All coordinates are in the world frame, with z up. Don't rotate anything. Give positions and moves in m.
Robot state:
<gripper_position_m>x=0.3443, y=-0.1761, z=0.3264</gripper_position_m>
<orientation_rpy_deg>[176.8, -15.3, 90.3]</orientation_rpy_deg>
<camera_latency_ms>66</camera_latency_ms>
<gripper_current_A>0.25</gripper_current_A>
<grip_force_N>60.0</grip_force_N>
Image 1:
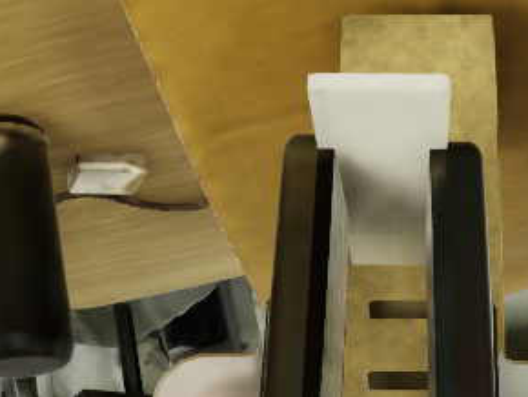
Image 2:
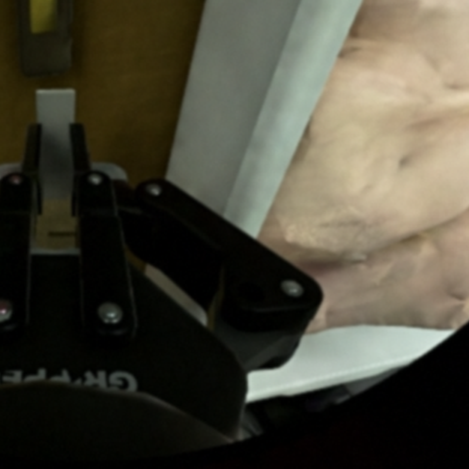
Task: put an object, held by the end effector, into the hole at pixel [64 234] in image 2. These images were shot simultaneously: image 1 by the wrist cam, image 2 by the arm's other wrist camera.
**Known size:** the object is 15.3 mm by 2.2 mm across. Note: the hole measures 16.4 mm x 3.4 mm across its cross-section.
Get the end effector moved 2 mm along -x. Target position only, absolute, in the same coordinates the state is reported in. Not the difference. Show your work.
Now at x=0.3443, y=-0.1761, z=0.3264
Move by x=-0.0020, y=0.0000, z=0.0000
x: 0.3443 - 0.0020 = 0.3423
y: -0.1761 + 0.0000 = -0.1761
z: 0.3264 + 0.0000 = 0.3264
=> x=0.3423, y=-0.1761, z=0.3264

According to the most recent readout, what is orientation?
[176.8, -15.3, 90.3]
